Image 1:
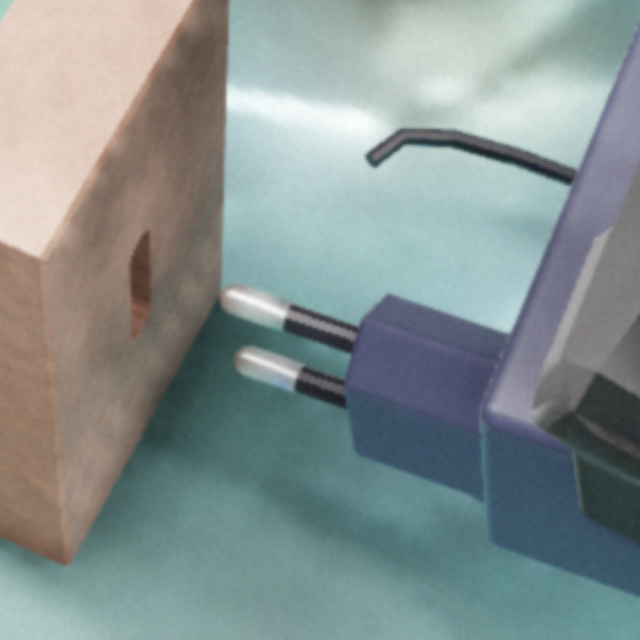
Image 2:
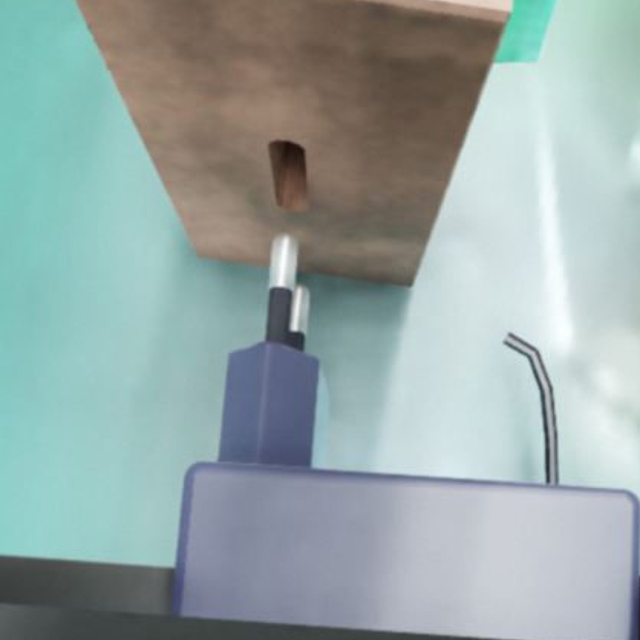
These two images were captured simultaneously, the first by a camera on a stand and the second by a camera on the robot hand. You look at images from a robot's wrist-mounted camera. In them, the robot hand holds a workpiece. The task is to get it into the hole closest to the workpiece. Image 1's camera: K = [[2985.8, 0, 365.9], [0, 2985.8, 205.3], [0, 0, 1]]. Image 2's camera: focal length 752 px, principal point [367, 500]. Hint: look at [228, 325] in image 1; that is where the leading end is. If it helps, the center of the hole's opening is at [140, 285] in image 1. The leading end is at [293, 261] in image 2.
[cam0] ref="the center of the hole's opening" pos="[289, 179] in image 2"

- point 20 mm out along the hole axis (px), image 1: [284, 348]
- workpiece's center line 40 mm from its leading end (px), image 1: [525, 428]
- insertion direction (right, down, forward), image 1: [-0.91, -0.39, 0.16]
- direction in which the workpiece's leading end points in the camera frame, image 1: [-0.93, -0.31, 0.21]
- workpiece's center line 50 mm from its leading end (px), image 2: [266, 568]
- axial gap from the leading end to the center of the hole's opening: 11.5 mm
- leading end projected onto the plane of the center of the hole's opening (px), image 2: [302, 192]
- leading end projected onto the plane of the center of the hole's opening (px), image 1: [147, 290]
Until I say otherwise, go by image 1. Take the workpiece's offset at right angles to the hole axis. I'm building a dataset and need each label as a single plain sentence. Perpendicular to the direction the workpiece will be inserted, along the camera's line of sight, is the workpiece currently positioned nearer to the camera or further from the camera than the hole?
It is positioned further from the camera.
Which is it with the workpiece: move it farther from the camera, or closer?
Move it closer to the camera, 4.6 mm.
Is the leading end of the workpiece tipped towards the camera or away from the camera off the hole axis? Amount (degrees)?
away, 3°
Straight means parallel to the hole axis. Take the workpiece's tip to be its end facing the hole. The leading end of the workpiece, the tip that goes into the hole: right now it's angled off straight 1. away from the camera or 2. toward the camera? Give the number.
1
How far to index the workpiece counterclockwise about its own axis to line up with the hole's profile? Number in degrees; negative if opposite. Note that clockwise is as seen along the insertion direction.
-5
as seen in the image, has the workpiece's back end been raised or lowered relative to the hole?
it's been raised.
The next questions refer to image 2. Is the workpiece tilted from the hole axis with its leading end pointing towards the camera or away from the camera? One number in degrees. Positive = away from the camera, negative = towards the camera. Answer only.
5
